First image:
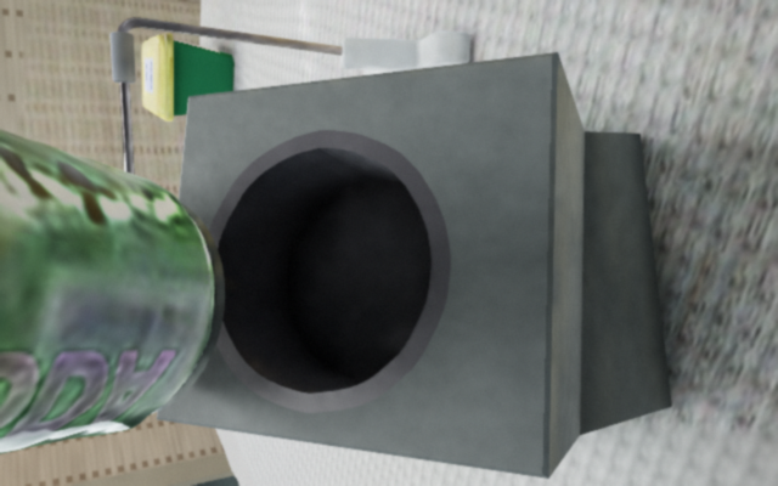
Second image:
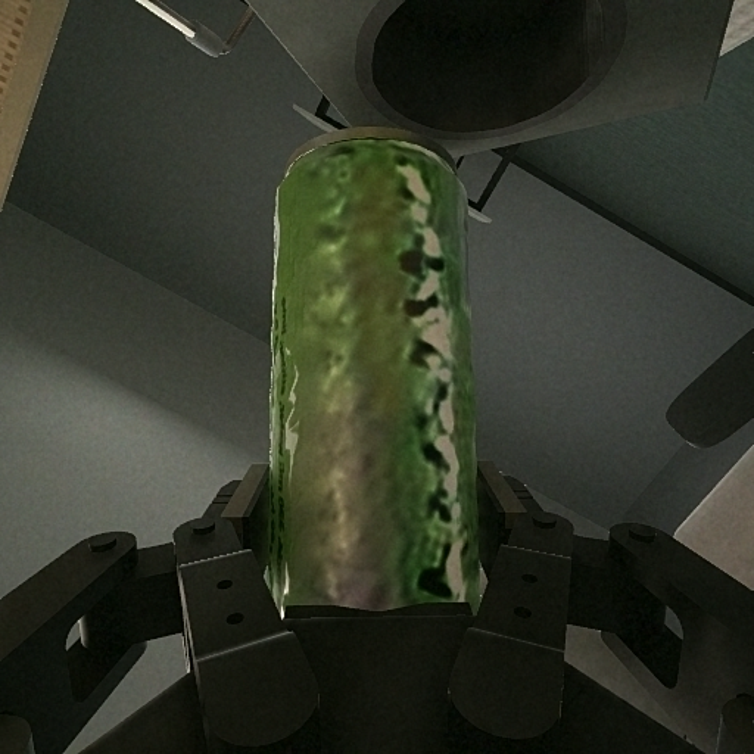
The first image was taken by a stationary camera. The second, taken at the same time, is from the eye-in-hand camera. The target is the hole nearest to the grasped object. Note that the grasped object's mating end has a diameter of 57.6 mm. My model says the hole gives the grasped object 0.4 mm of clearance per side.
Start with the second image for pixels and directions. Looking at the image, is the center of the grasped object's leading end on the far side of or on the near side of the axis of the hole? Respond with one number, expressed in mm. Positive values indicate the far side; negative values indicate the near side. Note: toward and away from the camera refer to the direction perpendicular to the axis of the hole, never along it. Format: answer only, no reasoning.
22.3

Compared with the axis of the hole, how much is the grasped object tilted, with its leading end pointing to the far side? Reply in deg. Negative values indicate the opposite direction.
1

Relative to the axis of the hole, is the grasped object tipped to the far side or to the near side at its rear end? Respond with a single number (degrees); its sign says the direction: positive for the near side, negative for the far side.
1

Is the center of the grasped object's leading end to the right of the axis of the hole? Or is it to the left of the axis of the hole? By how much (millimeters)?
31.4 mm left

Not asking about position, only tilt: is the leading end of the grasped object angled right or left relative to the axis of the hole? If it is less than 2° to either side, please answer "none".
none

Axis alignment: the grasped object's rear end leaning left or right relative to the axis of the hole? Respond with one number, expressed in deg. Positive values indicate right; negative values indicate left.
1
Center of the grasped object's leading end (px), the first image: (133, 302)
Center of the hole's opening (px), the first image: (314, 267)
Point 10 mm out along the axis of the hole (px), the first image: (291, 263)
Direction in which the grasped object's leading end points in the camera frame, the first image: [0.37, 0.15, 0.92]
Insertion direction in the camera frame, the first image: [0.39, 0.14, 0.91]
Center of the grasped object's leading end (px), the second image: (371, 179)
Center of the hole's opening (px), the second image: (483, 65)
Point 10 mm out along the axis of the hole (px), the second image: (483, 101)
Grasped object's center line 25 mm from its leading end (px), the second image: (371, 257)
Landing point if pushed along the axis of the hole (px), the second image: (371, 123)
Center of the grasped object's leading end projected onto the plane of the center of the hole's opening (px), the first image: (187, 305)

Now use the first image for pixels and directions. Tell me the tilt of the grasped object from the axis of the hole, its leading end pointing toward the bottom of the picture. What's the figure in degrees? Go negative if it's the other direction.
1

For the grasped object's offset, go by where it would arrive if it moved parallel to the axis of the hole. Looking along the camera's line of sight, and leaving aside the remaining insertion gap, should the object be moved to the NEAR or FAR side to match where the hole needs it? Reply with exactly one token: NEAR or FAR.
NEAR

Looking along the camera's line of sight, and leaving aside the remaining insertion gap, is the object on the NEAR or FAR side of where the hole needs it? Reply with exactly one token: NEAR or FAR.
FAR
